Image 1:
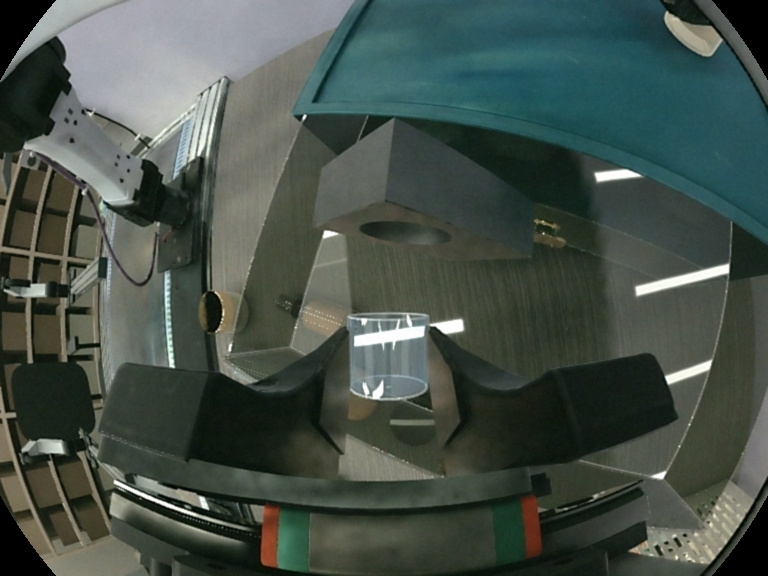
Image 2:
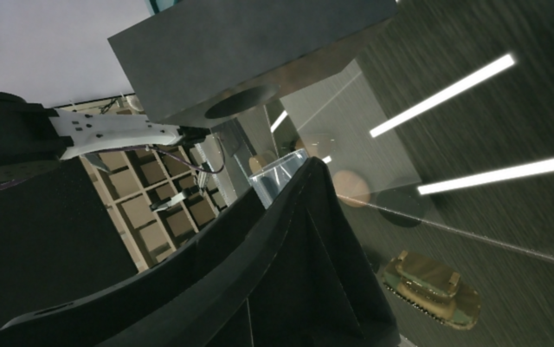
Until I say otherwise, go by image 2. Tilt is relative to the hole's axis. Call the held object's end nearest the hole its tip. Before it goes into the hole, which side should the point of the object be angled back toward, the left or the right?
It should be angled back toward the right.
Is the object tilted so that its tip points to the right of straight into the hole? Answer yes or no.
no
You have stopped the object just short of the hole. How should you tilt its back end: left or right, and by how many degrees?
Left, 6.1°
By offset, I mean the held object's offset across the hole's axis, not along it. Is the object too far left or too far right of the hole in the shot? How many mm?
Right, 4.2 mm
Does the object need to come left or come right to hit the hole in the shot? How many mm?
Left, 4.2 mm
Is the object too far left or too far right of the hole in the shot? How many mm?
Right, 4.2 mm
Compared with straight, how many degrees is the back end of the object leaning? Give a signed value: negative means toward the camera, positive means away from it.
-3.2°
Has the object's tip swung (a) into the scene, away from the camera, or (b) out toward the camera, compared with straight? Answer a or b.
a
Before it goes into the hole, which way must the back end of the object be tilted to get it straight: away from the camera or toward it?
The back end must be tilted 3.2° away from the camera.
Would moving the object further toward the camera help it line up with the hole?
Yes
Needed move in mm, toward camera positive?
10.3 mm
